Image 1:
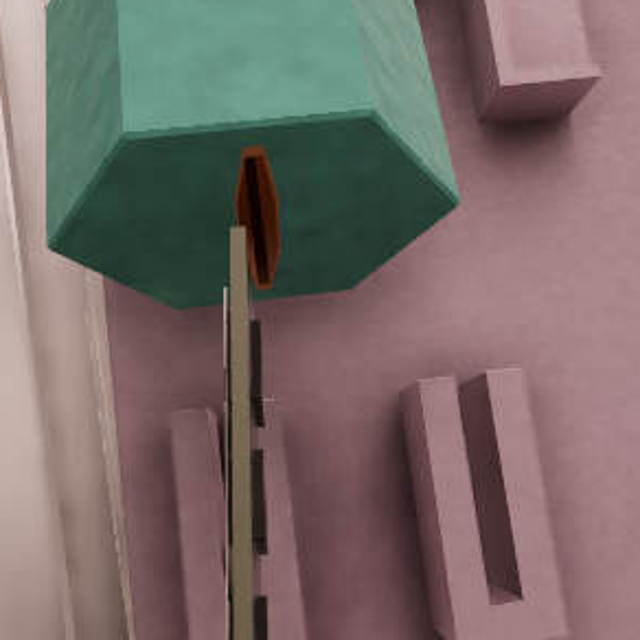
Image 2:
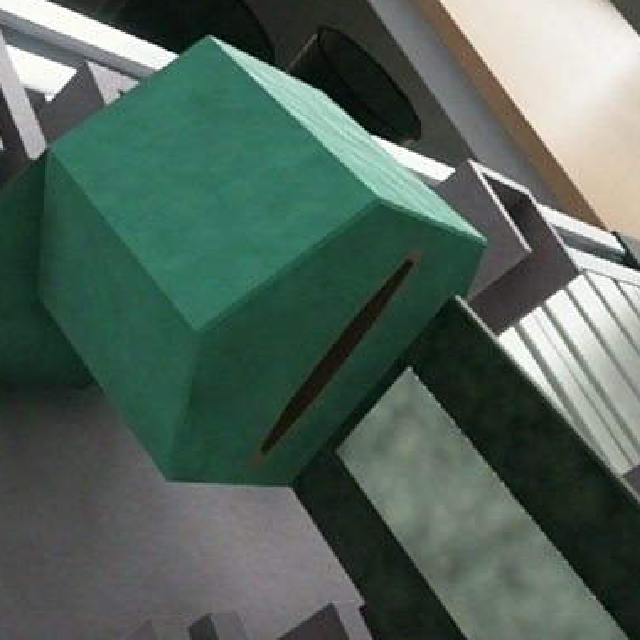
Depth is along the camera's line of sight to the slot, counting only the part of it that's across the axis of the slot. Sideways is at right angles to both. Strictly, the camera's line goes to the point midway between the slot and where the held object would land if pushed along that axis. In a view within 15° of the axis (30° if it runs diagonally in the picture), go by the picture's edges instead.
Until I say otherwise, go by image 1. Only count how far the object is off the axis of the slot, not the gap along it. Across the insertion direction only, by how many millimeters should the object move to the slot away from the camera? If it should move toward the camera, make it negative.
+1.9 mm

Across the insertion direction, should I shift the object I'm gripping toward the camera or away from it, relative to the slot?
I should shift it away from the camera.

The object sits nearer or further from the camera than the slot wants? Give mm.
Nearer, 1.9 mm.

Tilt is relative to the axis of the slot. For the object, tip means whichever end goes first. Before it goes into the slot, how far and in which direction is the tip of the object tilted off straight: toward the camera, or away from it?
2.3° toward the camera

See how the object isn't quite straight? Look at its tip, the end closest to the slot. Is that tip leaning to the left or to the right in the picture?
Right

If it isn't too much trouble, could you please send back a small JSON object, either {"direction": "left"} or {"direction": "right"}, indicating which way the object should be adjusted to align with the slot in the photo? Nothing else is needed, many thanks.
{"direction": "right"}

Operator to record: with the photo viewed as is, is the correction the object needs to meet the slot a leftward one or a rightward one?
Rightward

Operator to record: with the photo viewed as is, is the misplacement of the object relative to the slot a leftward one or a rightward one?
Leftward
